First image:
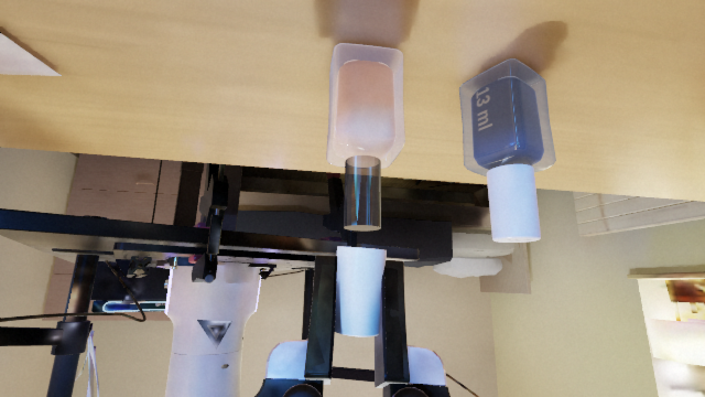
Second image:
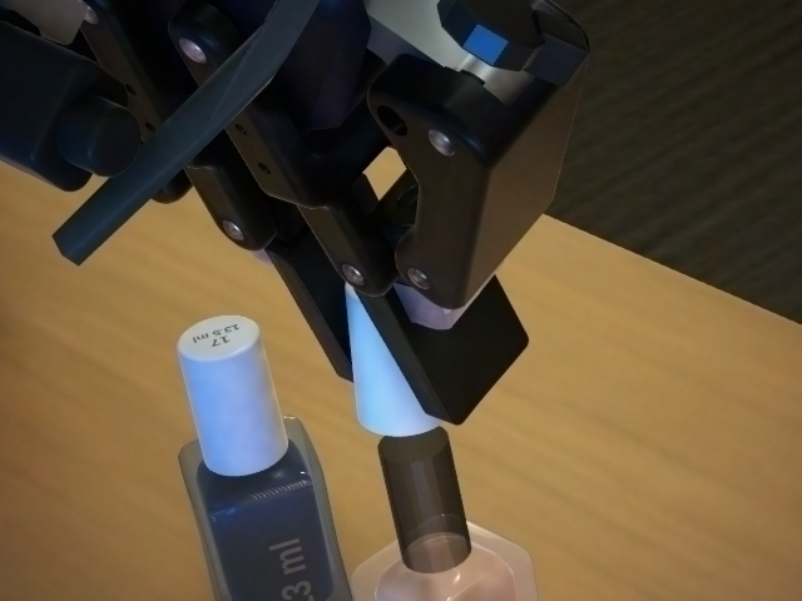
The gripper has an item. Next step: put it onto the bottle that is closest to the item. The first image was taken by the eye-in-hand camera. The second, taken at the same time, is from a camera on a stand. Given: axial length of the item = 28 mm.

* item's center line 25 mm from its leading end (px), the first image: [356, 323]
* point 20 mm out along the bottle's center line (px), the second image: [392, 350]
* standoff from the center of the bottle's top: 7.1 mm
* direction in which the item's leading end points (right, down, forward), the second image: [0.09, 0.87, 0.49]
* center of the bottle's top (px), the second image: [412, 442]
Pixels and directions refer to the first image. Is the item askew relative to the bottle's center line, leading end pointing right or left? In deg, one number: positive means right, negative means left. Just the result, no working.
+3
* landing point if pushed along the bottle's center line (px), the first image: [362, 228]
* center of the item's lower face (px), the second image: [404, 411]
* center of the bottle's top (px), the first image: [362, 228]
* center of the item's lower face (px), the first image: [361, 248]
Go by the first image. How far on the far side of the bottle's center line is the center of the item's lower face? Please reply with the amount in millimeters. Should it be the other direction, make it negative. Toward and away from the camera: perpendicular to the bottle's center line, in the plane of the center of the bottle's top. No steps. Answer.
-0.5
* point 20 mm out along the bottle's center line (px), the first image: [361, 286]
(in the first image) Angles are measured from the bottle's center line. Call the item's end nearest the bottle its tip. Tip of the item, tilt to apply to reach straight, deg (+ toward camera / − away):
-4°
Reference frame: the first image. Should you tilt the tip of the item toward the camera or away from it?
away
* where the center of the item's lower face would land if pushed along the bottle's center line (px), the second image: [411, 443]
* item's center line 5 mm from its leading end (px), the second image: [402, 388]
